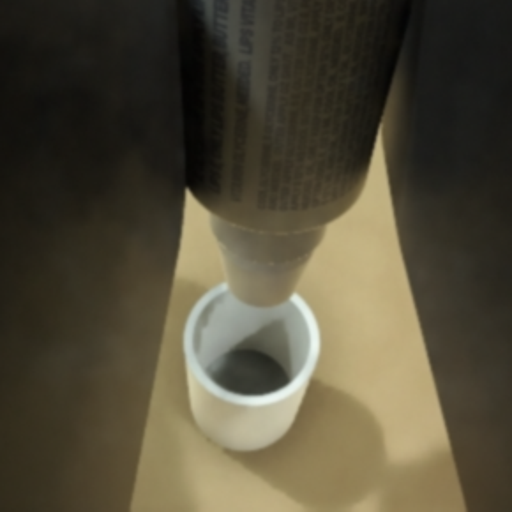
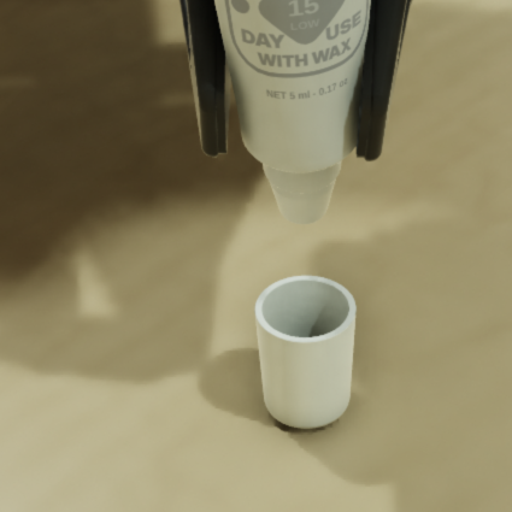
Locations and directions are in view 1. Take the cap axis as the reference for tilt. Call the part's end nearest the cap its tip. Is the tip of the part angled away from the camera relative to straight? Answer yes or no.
no
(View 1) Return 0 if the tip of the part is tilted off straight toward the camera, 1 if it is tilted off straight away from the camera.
0
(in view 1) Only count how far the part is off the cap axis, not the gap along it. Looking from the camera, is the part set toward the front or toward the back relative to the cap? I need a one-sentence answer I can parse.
It is set toward the front.
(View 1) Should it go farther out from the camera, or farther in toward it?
Farther out from the camera, 1.6 mm.
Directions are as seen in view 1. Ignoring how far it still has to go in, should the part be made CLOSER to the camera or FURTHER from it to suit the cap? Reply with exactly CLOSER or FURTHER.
FURTHER
